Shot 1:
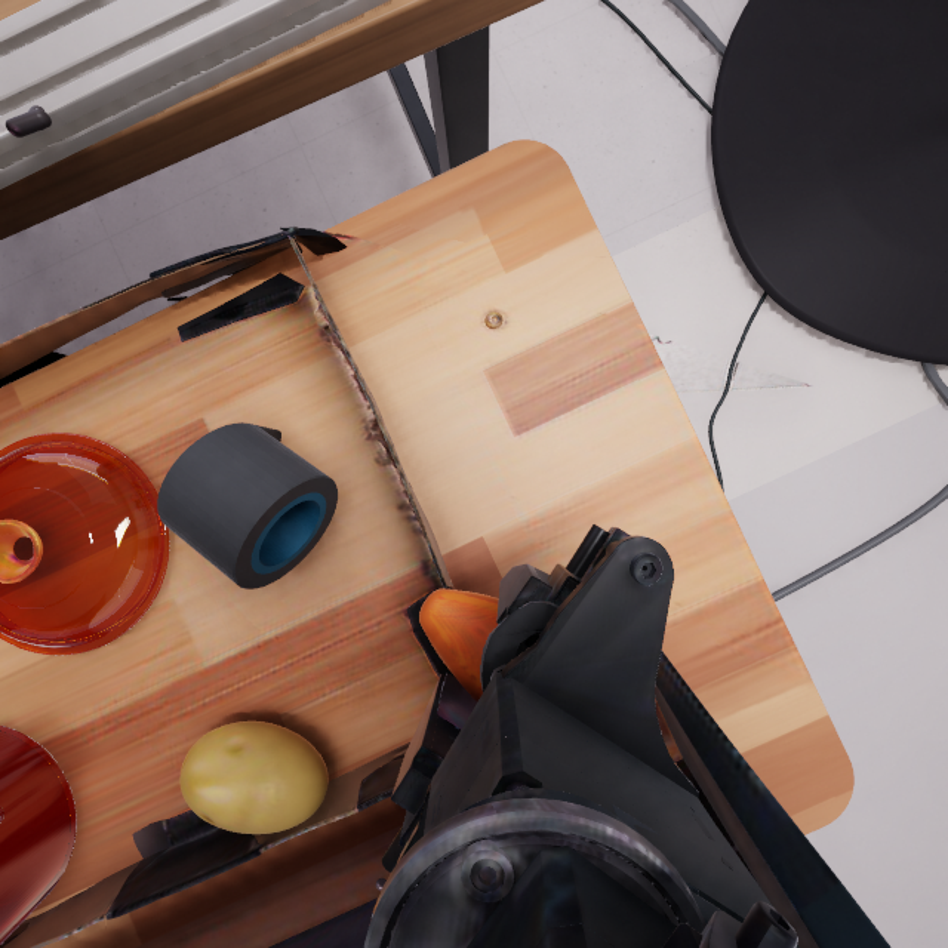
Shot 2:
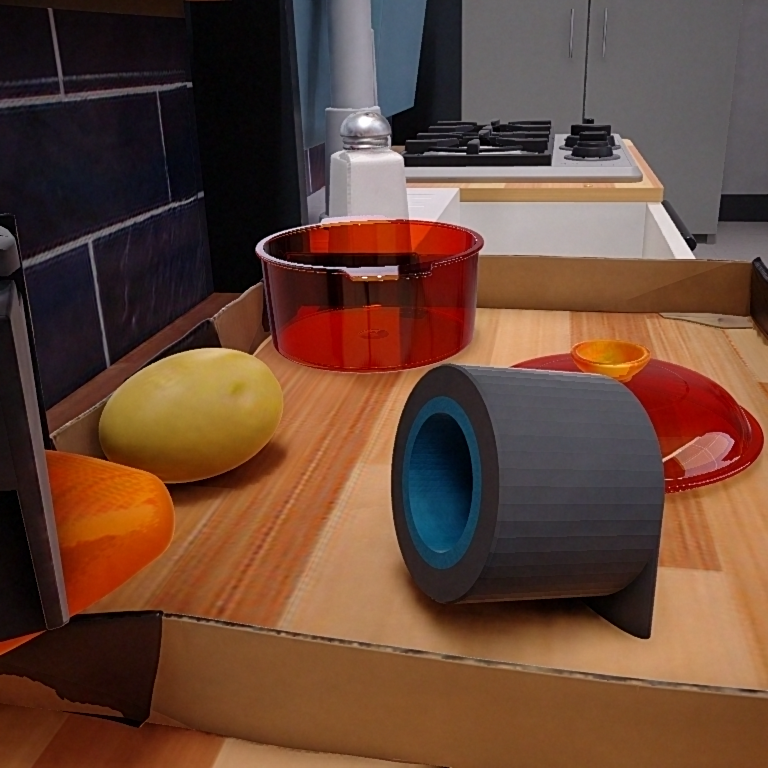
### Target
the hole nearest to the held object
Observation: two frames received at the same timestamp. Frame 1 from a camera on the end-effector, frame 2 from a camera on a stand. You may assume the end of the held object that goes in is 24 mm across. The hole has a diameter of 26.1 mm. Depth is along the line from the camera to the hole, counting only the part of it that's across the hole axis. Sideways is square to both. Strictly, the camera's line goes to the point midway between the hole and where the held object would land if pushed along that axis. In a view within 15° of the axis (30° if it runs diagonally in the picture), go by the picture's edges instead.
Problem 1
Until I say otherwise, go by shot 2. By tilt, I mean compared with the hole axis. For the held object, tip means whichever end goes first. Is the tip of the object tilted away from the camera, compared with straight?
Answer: No

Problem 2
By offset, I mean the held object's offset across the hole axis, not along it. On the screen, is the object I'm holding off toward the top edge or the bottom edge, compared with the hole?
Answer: bottom

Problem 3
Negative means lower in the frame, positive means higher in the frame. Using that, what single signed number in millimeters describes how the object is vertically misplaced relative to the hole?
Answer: -5 mm

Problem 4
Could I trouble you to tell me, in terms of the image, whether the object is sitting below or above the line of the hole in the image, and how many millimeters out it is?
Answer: Below, 5 mm

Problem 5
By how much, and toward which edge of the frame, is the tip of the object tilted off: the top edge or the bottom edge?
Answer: 11° toward the top edge

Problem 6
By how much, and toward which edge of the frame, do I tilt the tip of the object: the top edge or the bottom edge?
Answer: 11° toward the bottom edge

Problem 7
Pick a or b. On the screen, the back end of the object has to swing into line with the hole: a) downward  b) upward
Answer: b

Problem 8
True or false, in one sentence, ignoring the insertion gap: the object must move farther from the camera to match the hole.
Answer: True, it must move farther from the camera.

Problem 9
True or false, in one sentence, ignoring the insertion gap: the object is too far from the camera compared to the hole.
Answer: False, it is not too far from the camera.

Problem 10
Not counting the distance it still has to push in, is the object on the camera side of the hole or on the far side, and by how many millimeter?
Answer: On the camera side, 6 mm.
